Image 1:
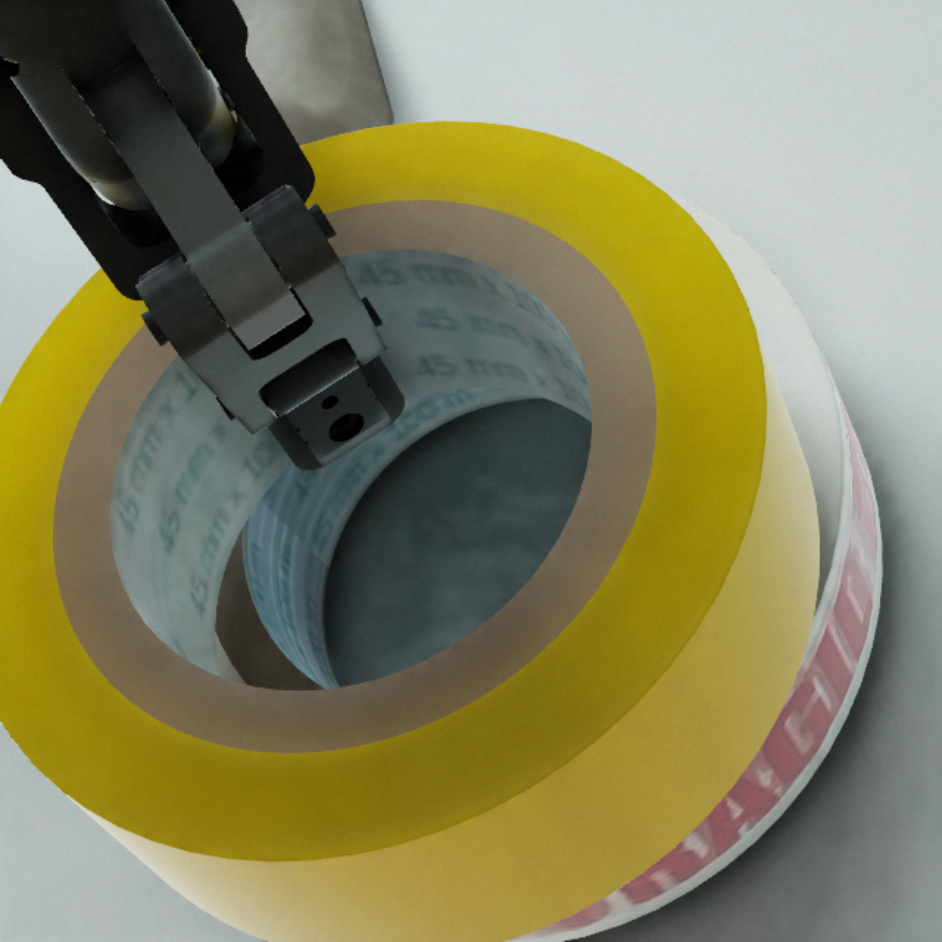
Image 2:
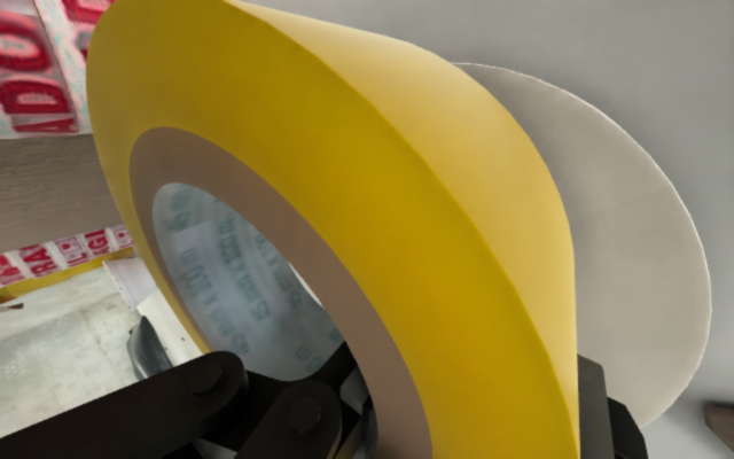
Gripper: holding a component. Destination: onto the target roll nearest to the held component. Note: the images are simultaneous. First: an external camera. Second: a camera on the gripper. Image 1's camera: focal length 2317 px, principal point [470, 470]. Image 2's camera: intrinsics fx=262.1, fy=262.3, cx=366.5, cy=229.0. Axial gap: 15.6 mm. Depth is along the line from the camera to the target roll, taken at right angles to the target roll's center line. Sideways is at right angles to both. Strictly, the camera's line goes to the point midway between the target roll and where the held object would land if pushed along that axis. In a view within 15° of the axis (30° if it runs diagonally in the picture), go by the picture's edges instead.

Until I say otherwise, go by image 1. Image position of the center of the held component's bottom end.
[431, 584]

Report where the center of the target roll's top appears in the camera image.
[446, 501]

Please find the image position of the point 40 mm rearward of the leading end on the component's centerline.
[347, 462]

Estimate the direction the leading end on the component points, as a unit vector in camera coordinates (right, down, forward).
[0.31, 0.50, 0.81]

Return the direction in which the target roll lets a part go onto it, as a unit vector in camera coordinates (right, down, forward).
[0.31, 0.41, 0.86]

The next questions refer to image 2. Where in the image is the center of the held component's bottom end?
[346, 254]

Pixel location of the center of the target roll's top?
[413, 280]

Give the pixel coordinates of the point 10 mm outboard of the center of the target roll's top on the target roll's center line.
[398, 293]

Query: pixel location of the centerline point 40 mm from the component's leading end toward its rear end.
[249, 330]

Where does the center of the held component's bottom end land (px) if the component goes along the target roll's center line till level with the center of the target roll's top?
[372, 239]

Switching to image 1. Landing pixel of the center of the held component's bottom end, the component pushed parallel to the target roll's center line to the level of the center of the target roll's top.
[461, 617]

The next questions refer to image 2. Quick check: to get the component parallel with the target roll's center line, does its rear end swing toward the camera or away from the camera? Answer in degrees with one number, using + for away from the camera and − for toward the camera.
0.3

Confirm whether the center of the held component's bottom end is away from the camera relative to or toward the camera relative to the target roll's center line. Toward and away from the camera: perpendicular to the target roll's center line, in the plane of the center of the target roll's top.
away

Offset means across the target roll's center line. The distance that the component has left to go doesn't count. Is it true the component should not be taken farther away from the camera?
Yes

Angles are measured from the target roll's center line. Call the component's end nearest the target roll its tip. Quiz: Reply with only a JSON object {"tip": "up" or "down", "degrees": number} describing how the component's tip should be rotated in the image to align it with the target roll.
{"tip": "down", "degrees": 6.3}

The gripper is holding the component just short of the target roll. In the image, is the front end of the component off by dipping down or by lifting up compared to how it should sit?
up

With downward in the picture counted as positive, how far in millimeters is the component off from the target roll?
-22.1 mm

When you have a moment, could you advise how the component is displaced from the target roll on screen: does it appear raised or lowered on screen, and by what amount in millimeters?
Raised, 22.1 mm

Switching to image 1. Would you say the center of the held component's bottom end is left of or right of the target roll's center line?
right

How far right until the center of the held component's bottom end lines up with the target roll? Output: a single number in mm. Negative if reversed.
-2.7
